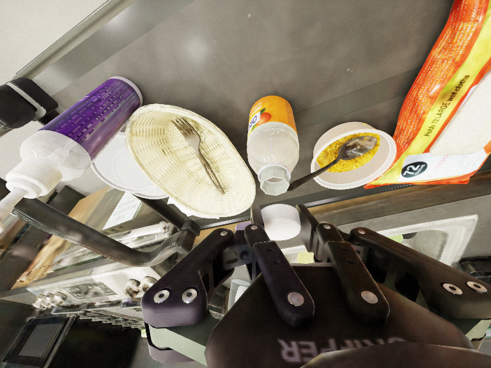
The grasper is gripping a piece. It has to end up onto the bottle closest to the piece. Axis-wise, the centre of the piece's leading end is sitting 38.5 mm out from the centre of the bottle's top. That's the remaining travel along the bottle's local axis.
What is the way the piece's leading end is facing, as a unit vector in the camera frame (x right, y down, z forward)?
[0.04, -0.73, 0.68]
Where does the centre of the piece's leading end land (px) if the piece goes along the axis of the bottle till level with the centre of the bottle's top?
(275, 182)
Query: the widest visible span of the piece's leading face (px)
41
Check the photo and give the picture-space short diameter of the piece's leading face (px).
23
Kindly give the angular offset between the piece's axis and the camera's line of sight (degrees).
57
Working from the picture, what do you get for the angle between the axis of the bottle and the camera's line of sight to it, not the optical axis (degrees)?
48
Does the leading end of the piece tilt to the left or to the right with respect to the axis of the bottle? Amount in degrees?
0°
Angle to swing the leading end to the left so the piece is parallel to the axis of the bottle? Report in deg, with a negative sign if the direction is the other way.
0
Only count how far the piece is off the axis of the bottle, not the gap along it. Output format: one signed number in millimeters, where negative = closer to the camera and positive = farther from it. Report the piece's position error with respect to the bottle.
-6
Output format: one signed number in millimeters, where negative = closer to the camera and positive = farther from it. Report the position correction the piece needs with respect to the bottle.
6
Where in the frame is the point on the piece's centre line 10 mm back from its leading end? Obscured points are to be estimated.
(279, 226)
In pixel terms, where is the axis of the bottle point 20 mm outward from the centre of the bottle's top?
(276, 202)
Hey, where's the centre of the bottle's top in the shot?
(274, 186)
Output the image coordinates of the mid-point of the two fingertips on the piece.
(276, 214)
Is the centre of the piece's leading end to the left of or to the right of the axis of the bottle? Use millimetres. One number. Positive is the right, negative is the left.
1
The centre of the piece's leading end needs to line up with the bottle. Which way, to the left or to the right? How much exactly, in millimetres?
1 mm left
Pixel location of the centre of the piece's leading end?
(278, 216)
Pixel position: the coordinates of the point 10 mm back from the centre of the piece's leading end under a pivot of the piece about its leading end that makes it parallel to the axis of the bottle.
(279, 226)
